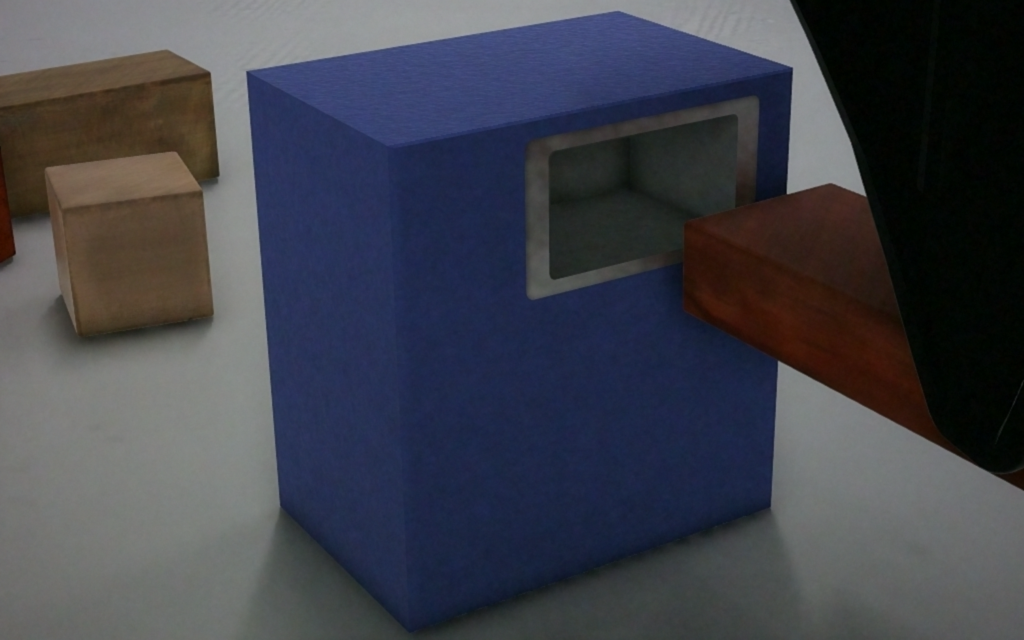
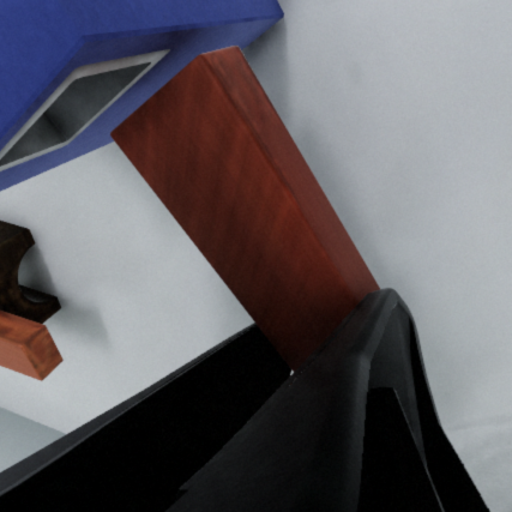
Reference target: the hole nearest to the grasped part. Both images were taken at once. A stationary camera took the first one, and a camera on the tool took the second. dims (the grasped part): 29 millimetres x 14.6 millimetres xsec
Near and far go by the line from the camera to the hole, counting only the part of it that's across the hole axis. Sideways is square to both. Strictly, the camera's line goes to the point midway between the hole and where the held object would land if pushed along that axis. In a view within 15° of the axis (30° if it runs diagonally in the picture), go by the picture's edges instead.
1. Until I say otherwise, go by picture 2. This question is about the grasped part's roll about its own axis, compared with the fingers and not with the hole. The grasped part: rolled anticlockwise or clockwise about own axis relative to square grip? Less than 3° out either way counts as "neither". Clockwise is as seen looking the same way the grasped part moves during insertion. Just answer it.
neither

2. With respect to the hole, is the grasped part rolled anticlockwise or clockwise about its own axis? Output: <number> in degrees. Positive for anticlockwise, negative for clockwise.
1.2

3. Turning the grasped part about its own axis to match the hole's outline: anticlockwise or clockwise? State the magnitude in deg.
1.2° clockwise

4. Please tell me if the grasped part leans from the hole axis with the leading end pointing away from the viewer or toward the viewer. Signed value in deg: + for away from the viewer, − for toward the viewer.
0.2
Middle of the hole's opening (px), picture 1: [645, 195]
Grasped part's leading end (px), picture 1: [756, 245]
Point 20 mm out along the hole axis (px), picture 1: [730, 234]
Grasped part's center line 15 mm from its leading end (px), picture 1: [823, 275]
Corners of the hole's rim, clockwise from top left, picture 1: [548, 151], [738, 112], [733, 235], [549, 281]
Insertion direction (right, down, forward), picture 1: [-0.53, -0.33, 0.78]
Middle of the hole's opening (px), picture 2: [70, 116]
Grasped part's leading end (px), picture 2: [170, 89]
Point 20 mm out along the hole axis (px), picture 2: [138, 201]
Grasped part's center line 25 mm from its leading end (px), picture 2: [242, 195]
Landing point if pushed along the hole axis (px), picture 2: [152, 61]
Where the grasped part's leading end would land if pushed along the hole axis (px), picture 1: [733, 234]
